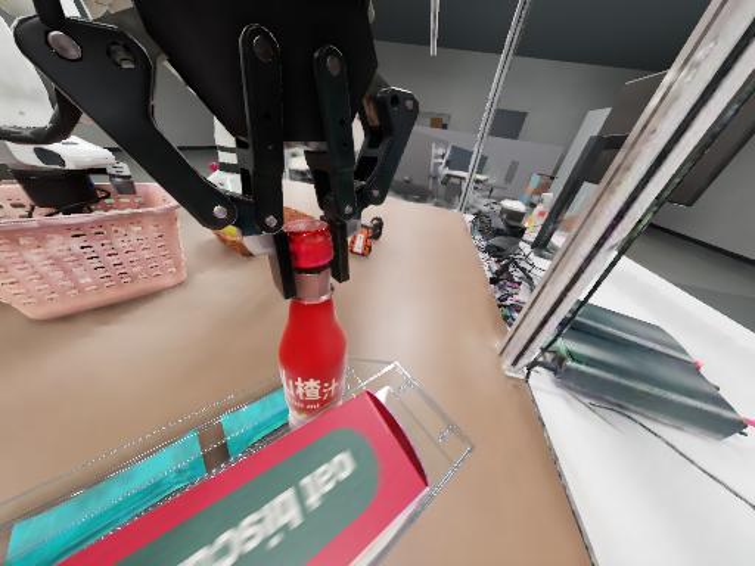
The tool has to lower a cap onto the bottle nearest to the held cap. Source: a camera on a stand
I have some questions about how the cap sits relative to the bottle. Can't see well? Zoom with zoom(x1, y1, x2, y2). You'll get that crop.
zoom(230, 190, 380, 340)
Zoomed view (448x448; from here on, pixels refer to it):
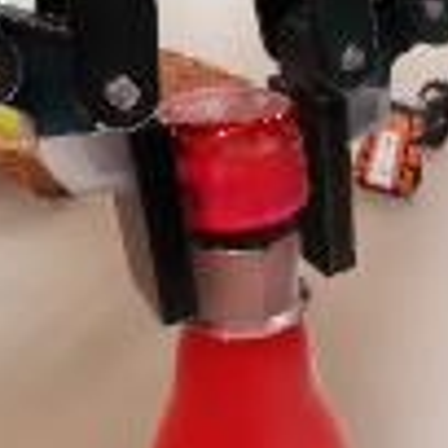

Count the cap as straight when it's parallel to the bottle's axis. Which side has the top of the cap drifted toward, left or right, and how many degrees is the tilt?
Left, 5.5°

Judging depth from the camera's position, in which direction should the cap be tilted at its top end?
Toward the camera's position

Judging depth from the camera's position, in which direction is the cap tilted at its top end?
Away from the camera's position
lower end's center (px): (237, 198)
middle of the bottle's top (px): (240, 222)
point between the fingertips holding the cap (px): (245, 271)
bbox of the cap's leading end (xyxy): [162, 171, 308, 231]
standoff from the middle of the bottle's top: 4.4 mm
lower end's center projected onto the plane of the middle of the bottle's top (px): (237, 218)
